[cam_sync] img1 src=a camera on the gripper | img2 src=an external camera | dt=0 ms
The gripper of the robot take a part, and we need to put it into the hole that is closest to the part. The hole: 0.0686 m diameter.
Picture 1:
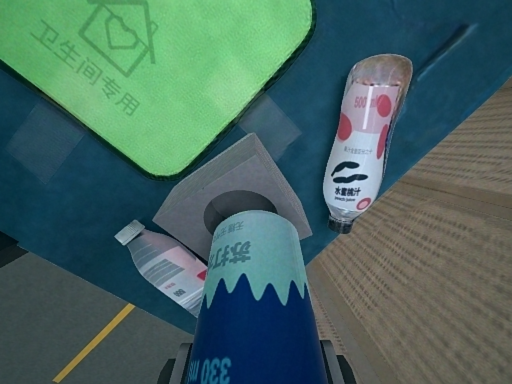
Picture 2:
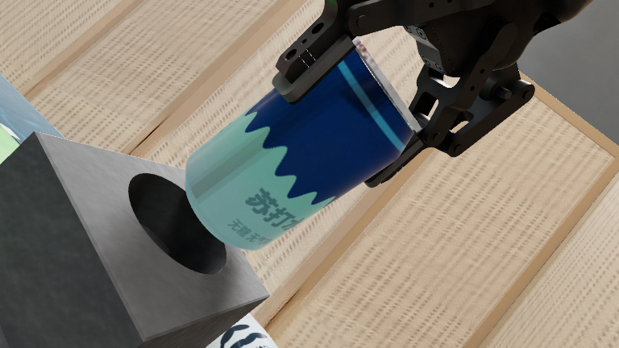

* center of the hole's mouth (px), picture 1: (241, 221)
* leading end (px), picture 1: (255, 230)
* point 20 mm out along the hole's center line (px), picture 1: (240, 237)
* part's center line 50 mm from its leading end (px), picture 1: (256, 298)
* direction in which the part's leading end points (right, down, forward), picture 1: [-0.01, -0.68, 0.73]
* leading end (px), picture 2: (220, 206)
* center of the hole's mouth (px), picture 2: (181, 221)
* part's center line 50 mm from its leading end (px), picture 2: (288, 157)
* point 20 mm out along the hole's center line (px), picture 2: (208, 198)
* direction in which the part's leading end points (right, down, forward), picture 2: [-0.79, 0.55, 0.28]
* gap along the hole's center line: 17.7 mm
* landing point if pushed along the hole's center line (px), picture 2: (198, 225)
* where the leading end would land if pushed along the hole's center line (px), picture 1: (255, 216)
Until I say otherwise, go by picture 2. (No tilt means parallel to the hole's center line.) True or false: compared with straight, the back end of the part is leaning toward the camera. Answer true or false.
true
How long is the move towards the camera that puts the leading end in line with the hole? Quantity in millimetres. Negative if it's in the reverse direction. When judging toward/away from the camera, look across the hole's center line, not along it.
11.6
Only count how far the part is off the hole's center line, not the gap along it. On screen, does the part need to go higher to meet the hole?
Yes
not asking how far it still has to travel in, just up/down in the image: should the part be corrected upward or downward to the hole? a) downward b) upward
b
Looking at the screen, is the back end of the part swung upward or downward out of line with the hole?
downward
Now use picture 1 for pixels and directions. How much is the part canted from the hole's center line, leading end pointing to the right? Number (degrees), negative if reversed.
1
